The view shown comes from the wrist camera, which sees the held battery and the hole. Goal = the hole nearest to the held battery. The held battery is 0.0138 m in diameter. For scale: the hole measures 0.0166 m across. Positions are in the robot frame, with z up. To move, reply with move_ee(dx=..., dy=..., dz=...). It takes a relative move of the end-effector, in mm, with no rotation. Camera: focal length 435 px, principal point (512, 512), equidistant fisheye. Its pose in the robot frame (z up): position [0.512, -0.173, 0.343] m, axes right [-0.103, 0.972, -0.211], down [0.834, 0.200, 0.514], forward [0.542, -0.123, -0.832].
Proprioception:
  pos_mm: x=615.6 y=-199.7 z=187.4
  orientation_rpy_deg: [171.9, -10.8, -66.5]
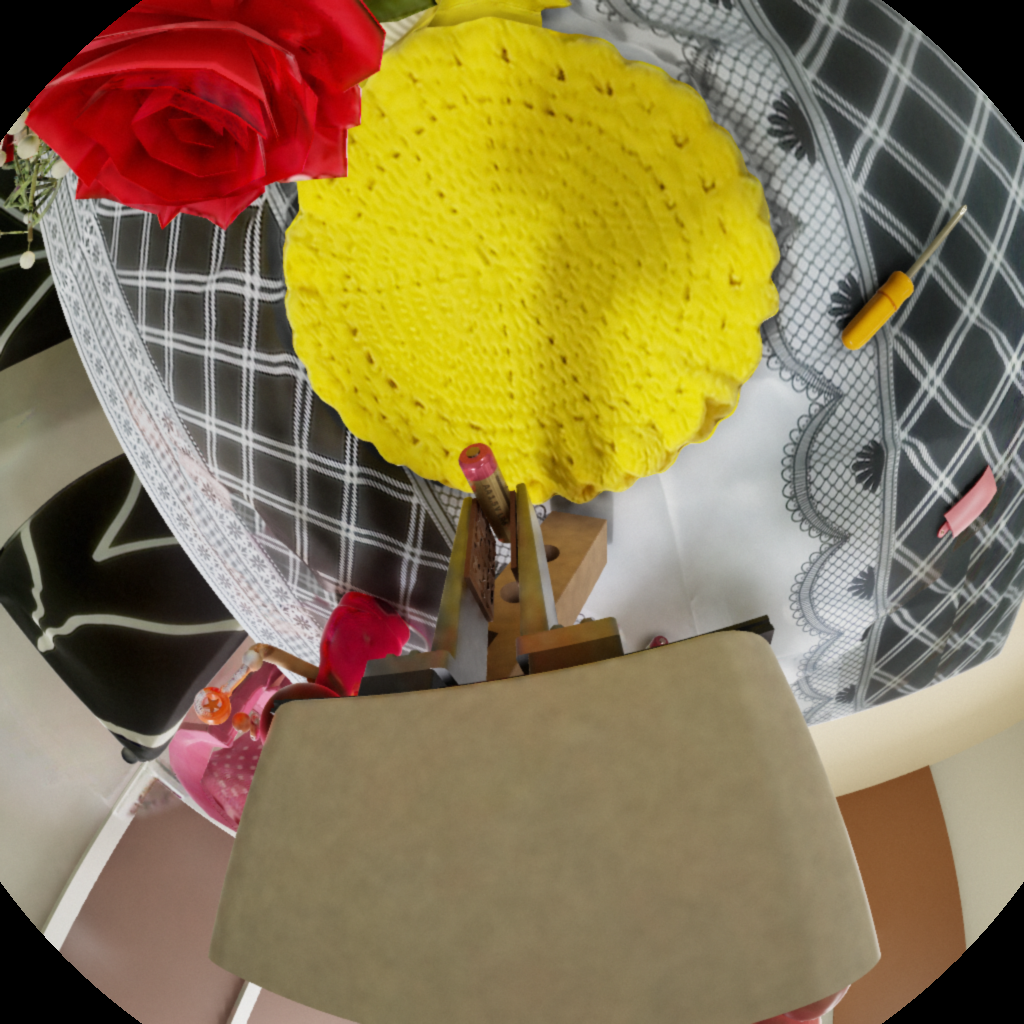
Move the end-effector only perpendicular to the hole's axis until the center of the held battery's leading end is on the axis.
move_ee(dx=0.4, dy=-1.6, dz=0.4)

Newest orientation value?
[171.9, -10.8, -66.5]

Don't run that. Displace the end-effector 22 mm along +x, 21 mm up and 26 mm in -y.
move_ee(dx=22.0, dy=-26.0, dz=21.0)
